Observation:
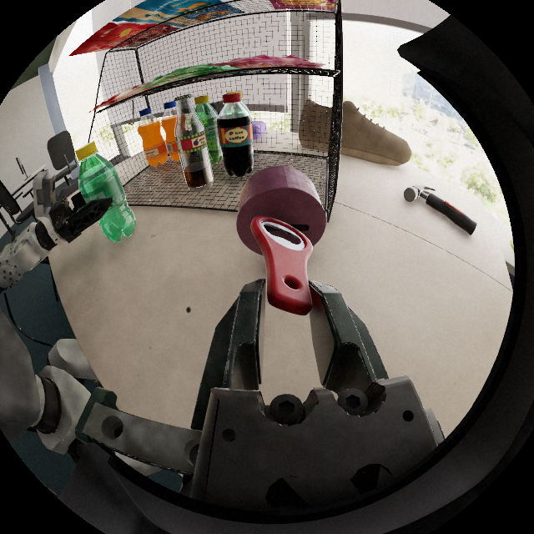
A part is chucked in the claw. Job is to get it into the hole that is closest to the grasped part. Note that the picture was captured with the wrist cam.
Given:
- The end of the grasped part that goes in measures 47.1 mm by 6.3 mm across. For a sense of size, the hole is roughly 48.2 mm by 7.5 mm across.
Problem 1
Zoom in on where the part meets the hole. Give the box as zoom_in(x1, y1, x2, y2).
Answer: zoom_in(150, 170, 410, 430)
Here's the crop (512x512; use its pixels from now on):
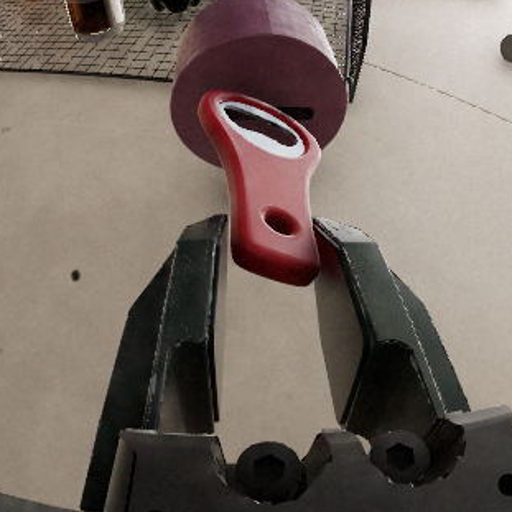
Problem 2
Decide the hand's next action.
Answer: Tilt the part's rear end 17° to the far side, pivoting on its leading end. Twist it 23° counterclockwise, as seen from its rear end. Shift the part 10.6 mm to the far side. Then push it straight in.
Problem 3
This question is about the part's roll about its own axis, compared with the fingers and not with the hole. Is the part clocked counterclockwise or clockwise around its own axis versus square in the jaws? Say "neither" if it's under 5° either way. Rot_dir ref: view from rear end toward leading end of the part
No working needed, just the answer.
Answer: clockwise
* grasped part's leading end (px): (257, 104)
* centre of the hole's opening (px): (259, 113)
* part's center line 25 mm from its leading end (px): (261, 129)
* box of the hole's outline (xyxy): [204, 106, 314, 120]
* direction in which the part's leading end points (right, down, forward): [0.01, -0.54, 0.84]
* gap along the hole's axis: 7.7 mm
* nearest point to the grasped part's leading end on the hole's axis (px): (260, 124)
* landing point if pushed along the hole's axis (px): (256, 93)
